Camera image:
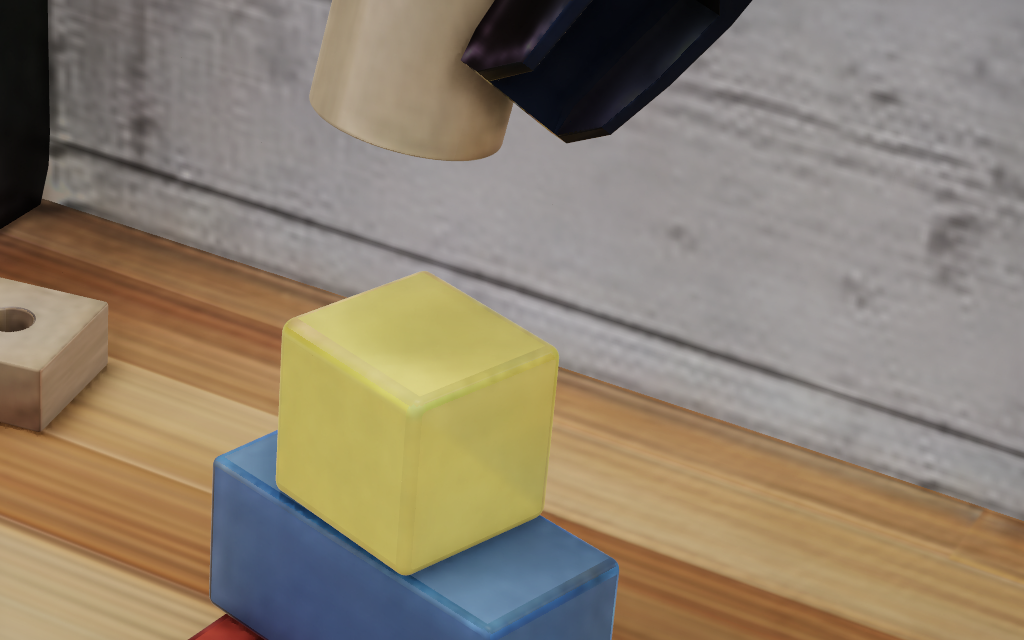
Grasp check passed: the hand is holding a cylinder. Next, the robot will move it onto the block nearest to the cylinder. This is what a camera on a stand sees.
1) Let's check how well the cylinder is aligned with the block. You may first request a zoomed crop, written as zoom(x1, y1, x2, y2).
zoom(0, 0, 610, 610)
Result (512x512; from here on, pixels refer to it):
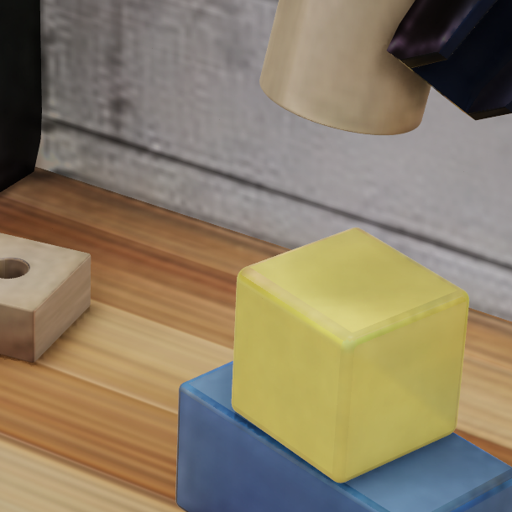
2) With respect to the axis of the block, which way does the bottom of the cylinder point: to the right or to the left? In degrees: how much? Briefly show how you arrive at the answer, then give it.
Bottom at [340, 102]
10 mm back along its center line: [354, 47]
If it were straight, that would be at [343, 47]
The difference has a component of 10.5 px to the right
At about 5.99 px/mm, that's 10.5 / 5.99 = 1.8 mm
Its tail end leans asin(1.8 / 10) = 10° that way, so its bottom points to the left
So: 10 deg left
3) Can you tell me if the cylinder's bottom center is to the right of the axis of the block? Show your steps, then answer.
Bottom at [340, 102], block at [353, 278]
Gap along the axis ≈ 30.3 mm
Pushed straight on, it lands at [330, 258]
Its miss has a component of 25.1 px to the left
Scale that way ≈ 5.75 px/mm
Offset = 25.1 / 5.75 = 4.4 mm
So: No
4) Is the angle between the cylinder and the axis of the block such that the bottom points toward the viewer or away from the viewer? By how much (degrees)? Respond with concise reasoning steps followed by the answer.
If it were straight, the cylinder would be seen about 65° from end-on
It's seen about 71° from end-on
Its tail end leans 71 - 65 = 6° away from the viewer, so its bottom points toward the viewer
So: 6 deg toward
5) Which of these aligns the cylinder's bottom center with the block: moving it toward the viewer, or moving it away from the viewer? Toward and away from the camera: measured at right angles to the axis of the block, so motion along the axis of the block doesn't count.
Toward
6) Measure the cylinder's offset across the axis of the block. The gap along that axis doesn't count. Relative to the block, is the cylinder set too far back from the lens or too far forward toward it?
Too far back from the lens, 6.5 mm.
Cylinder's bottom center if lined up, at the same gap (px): [365, 120]
